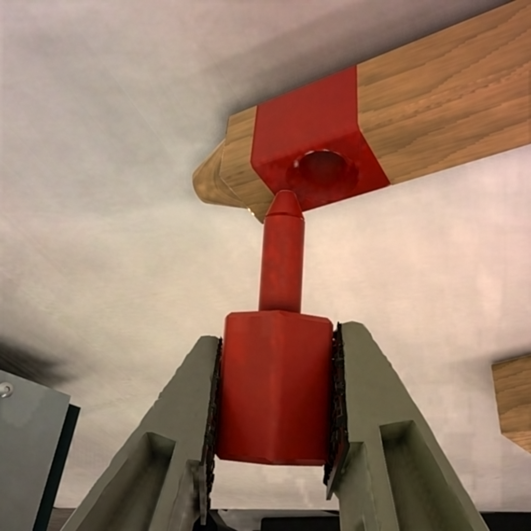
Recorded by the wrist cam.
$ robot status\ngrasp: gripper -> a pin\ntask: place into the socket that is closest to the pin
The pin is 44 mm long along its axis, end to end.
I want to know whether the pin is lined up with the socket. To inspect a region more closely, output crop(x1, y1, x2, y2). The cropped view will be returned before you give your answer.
crop(170, 110, 460, 400)
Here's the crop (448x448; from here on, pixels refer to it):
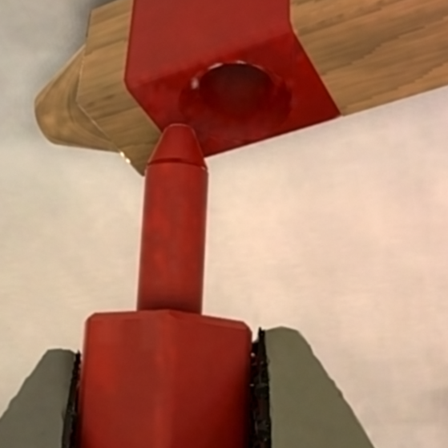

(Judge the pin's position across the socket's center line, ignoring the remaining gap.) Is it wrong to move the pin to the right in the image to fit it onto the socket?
No

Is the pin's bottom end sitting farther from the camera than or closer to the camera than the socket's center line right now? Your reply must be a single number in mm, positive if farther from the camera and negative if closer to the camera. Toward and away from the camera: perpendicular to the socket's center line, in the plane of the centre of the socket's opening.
0.5

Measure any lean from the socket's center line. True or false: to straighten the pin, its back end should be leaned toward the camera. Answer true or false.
true

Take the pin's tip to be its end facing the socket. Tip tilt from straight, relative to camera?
20° toward the camera.
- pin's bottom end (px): [179, 128]
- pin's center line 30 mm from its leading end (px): [164, 400]
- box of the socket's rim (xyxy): [184, 66, 286, 136]
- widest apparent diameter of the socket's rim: 102 px
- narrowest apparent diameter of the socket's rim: 70 px
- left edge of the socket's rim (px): [183, 101]
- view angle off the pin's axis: 69°
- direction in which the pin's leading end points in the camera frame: [0.06, -0.97, 0.25]
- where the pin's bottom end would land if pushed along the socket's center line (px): [181, 103]
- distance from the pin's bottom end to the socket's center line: 6.1 mm
